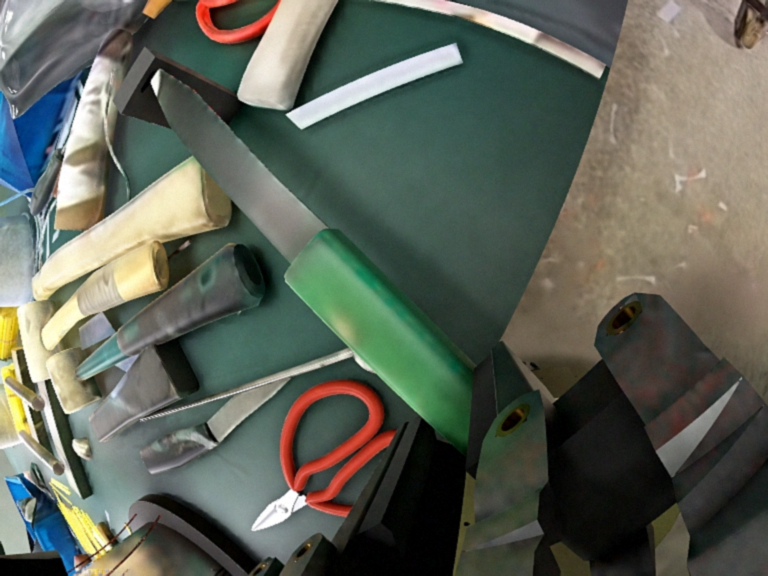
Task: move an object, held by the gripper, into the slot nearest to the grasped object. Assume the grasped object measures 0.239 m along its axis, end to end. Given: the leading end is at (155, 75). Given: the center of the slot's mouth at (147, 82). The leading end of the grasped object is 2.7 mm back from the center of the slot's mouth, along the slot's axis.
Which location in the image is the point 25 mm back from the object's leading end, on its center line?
(176, 97)

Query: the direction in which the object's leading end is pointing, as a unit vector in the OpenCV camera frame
[-0.71, -0.70, 0.07]

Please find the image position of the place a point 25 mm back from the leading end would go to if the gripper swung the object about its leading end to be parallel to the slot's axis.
(174, 96)

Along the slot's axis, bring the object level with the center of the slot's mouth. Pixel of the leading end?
(153, 73)

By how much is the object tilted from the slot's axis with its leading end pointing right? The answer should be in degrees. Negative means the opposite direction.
-1

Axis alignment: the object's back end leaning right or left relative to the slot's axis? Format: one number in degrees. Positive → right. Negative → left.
1

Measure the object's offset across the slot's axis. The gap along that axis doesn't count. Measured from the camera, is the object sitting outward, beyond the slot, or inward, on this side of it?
Inward

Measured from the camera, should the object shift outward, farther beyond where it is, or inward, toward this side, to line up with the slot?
Outward

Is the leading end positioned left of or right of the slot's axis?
Right

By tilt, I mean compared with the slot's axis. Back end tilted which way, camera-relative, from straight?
Away from the camera.
